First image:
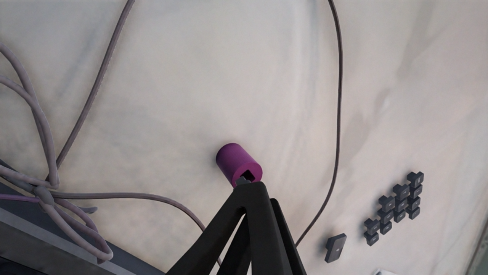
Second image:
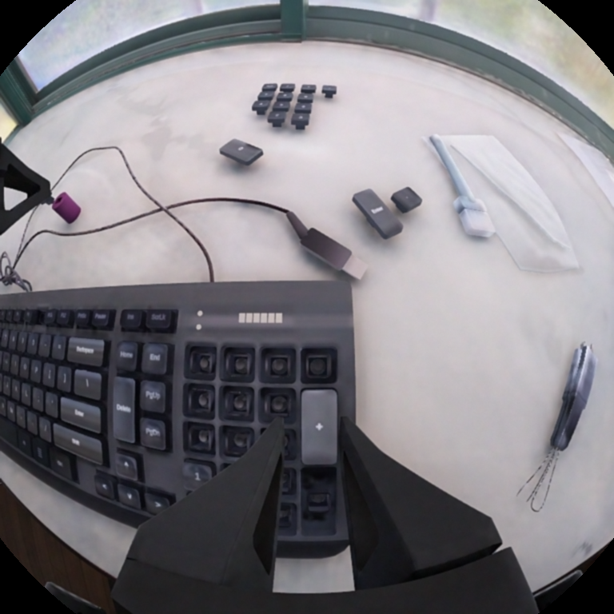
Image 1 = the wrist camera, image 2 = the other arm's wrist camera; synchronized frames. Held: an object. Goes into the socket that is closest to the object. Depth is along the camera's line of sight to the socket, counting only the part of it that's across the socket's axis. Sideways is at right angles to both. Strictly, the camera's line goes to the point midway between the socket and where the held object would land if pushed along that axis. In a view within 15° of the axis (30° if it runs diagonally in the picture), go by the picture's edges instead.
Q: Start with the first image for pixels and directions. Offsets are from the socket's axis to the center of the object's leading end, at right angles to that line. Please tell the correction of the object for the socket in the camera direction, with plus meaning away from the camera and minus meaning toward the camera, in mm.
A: +4.3 mm
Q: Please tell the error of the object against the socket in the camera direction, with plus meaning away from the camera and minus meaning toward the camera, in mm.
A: -4.3 mm
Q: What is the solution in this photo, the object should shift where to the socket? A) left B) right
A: B
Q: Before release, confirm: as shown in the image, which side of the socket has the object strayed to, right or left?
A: Left
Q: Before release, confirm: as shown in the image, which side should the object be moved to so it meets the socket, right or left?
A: Right
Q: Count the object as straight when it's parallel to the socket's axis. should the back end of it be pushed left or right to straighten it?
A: right
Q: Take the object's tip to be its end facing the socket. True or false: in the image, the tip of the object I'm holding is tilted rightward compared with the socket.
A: True
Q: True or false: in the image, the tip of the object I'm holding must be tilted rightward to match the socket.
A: False
